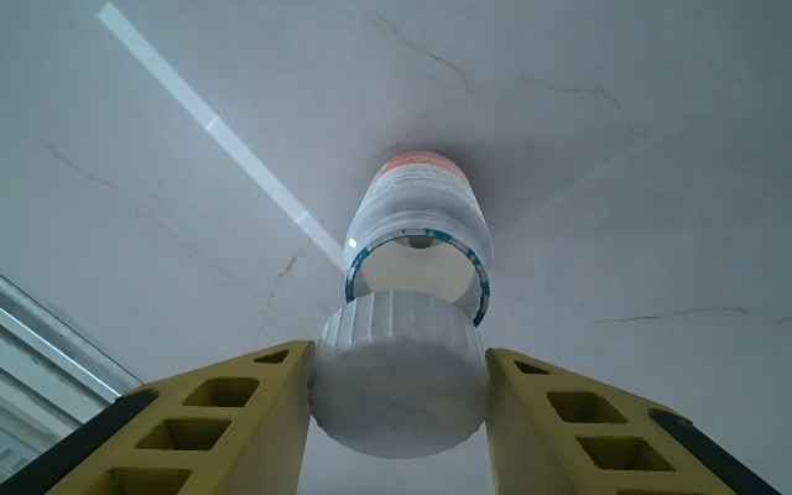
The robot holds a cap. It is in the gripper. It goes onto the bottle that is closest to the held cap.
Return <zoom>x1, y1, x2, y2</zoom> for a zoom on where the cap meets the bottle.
<zoom>230, 185, 540, 495</zoom>
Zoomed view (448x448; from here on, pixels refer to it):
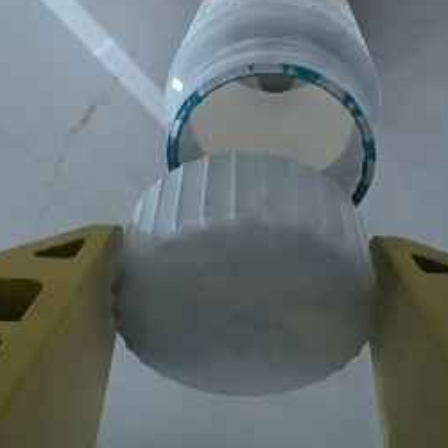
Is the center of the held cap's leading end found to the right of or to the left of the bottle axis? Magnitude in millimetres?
Left, 3.3 mm
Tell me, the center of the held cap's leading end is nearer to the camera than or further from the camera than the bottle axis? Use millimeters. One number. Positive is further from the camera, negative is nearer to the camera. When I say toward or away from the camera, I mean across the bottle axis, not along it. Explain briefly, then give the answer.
Leading end at [245, 246], bottle at [270, 161]
Gap along the axis ≈ 2.5 mm
Pushed straight on, it lands at [246, 237]
Its miss has a component of 77.5 px further from the camera
Scale that way ≈ 4.72 px/mm
Offset = 77.5 / 4.72 = 16.4 mm
So: 16.4
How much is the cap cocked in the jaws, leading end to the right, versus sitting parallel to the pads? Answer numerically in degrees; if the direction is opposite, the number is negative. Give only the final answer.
-1
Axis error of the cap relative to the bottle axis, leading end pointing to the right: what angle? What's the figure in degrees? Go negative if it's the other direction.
-4
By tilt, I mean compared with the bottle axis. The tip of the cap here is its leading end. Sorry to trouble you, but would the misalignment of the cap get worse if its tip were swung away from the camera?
No
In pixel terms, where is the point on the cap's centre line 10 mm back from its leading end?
[245, 291]
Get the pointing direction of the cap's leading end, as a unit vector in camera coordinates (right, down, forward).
[0.01, -0.49, 0.87]
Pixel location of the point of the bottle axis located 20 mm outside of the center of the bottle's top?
[267, 238]
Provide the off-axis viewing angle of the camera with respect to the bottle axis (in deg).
31 deg
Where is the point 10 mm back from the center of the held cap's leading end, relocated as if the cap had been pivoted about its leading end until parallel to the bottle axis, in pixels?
[241, 288]
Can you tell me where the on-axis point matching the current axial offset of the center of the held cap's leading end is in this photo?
[269, 169]
